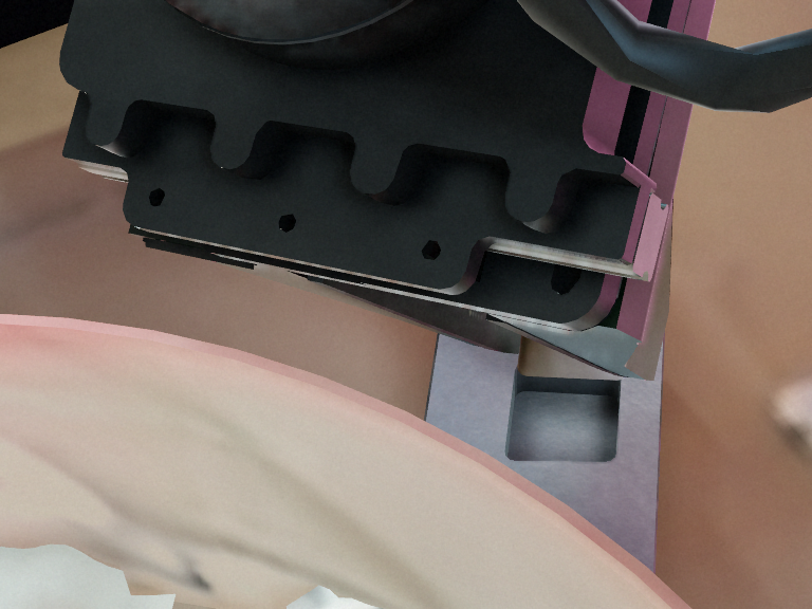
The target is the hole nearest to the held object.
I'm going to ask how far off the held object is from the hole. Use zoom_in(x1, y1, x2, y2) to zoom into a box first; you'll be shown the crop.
zoom_in(390, 260, 690, 560)
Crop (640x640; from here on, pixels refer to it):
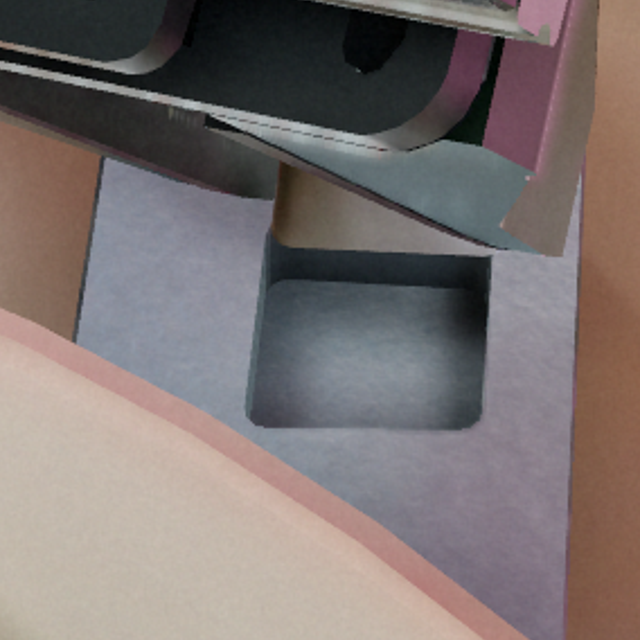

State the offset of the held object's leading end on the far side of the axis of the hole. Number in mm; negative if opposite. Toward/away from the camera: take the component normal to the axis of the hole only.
3.6

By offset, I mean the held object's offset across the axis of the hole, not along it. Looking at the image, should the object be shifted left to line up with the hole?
Yes

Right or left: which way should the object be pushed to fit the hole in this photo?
It should be pushed to the left.

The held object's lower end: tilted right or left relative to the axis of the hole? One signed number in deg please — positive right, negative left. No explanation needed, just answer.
-4

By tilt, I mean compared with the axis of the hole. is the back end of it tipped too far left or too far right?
right

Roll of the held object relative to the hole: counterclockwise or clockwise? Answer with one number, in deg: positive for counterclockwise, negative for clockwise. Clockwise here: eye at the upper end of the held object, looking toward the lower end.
0

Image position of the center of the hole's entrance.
(370, 325)

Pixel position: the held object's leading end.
(396, 150)

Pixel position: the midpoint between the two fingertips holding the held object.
(420, 65)

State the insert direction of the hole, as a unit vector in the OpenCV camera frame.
[0.05, 0.65, 0.76]

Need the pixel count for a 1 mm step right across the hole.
11.5

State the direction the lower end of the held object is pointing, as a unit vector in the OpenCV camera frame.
[-0.02, 0.63, 0.78]

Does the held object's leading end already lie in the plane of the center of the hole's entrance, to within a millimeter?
No

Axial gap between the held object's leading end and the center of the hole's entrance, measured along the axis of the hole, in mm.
19.6 mm

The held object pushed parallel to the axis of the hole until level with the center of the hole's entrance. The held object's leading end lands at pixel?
(389, 293)

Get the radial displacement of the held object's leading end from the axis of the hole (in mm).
3.9
